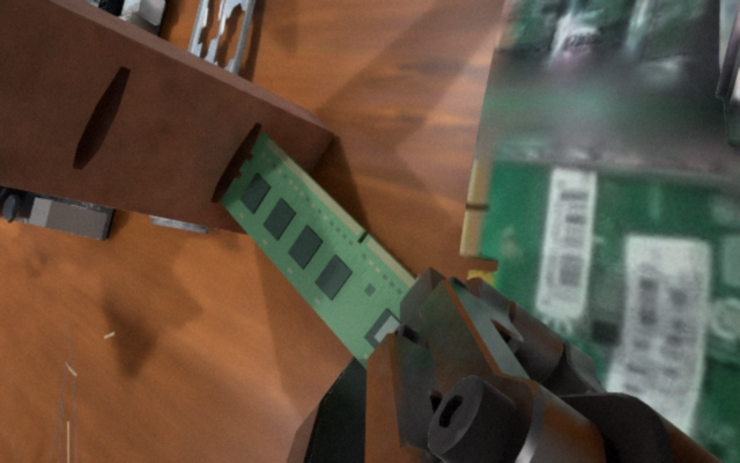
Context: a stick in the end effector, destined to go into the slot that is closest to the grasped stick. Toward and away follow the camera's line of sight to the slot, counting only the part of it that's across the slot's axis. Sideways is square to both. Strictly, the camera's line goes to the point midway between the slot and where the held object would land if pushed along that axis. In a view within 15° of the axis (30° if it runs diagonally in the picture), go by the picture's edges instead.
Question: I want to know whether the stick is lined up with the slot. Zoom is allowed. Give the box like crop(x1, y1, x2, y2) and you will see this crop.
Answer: crop(160, 80, 450, 370)
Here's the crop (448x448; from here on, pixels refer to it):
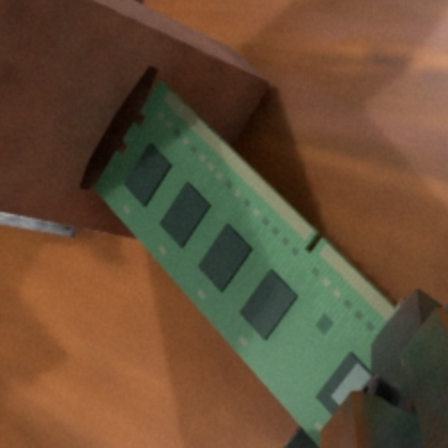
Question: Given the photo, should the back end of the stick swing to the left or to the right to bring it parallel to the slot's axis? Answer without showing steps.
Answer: Left
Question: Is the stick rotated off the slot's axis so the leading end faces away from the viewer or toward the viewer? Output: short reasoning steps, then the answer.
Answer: If it were straight, the stick would be seen about 41° from end-on
It's seen about 50° from end-on
Its back end leans 50 - 41 = 9° away from the viewer, so its leading end points toward the viewer
=> Toward
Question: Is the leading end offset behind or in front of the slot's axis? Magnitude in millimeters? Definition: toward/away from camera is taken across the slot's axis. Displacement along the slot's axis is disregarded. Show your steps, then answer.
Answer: Leading end at (127, 135), slot at (118, 129)
Gap along the axis ≈ 1.0 mm
Pushed straight in, it lands at (125, 133)
Its miss has a component of 6.5 px away from the viewer
Scale that way ≈ 3.47 px/mm
Offset = 6.5 / 3.47 = 1.9 mm
=> Behind, 1.9 mm
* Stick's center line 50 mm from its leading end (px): (260, 280)
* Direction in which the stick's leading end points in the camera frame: [-0.64, -0.63, 0.44]
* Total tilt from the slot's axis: 9 degrees
